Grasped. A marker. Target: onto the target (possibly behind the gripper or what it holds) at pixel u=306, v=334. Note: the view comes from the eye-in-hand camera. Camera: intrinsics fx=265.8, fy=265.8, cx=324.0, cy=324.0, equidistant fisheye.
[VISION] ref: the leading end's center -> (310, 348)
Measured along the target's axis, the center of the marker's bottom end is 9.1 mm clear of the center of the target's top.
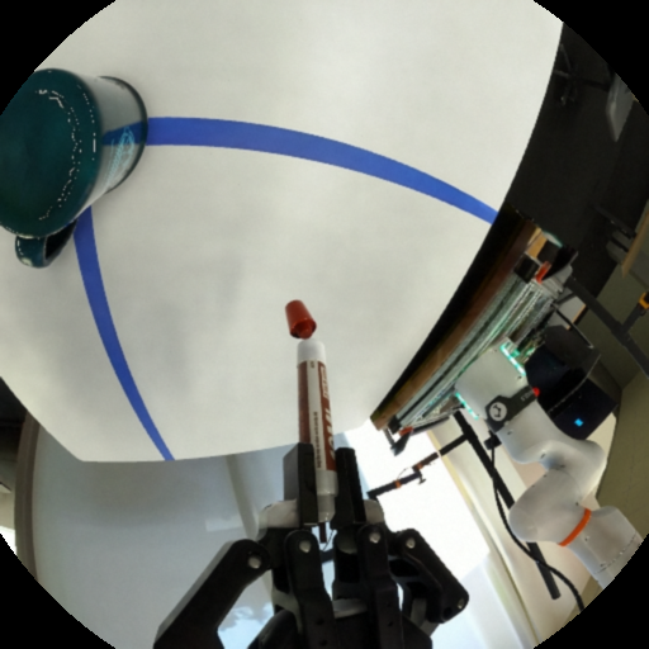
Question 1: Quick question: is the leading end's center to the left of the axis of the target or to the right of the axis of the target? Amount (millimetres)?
1.0 mm left

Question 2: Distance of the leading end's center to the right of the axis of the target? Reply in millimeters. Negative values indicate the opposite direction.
-1.0

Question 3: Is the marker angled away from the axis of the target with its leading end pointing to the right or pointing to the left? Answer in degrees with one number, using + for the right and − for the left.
+15

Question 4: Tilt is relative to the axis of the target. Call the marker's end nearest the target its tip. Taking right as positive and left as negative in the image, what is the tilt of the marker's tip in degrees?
15°

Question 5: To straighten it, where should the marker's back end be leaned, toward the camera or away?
It should be leaned away from the camera.

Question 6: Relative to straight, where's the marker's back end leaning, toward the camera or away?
It's leaning toward the camera.

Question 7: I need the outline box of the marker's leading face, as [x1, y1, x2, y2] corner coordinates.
[296, 338, 324, 357]

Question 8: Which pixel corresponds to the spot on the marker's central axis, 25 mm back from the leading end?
(312, 379)

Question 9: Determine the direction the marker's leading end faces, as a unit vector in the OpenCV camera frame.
[-0.08, -0.67, 0.74]

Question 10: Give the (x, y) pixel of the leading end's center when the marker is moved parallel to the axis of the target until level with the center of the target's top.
(306, 338)

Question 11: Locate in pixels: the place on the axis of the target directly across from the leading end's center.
(310, 344)
